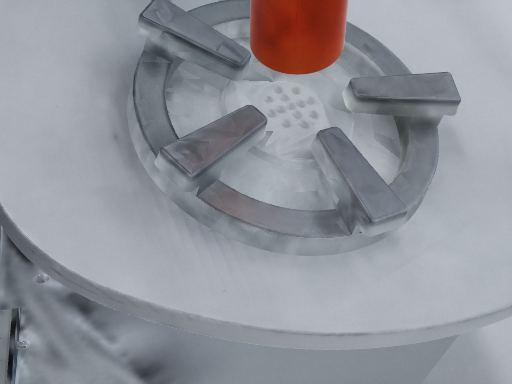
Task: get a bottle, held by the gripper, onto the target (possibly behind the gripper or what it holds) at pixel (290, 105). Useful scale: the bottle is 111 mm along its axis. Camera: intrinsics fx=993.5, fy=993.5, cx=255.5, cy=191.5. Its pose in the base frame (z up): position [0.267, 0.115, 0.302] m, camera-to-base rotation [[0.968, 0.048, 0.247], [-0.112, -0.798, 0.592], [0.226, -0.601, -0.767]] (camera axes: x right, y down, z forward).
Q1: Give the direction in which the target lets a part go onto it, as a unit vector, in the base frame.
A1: [0.00, 0.00, -1.00]

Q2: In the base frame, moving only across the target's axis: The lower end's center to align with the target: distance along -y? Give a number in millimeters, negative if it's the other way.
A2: -5.1

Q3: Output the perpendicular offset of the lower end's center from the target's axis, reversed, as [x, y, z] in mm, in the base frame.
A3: [8.7, 5.1, 0.0]

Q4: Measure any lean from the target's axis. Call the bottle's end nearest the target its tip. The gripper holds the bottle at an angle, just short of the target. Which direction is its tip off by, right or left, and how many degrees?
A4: Right, 14 degrees

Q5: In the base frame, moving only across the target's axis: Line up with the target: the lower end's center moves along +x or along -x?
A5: +x

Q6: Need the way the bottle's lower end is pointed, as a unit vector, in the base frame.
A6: [0.23, -0.06, -0.97]

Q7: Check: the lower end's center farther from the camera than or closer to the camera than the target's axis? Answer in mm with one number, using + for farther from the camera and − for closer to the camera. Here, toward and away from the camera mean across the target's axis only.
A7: -8.0

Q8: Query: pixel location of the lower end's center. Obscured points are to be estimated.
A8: (296, 44)

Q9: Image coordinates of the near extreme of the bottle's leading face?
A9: (285, 75)

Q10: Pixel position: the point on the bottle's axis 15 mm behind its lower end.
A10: (297, 12)

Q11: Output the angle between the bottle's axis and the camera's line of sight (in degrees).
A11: 49 degrees

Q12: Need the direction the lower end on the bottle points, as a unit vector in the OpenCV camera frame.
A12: [0.01, 0.65, 0.76]

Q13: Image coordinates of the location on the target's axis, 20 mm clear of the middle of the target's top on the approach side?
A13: (303, 71)

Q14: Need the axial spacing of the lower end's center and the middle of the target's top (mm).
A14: 39.4 mm

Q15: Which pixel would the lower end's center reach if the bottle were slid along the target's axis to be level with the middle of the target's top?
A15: (271, 113)

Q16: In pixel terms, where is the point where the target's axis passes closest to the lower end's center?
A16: (316, 36)

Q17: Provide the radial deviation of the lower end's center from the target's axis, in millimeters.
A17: 10.1 mm
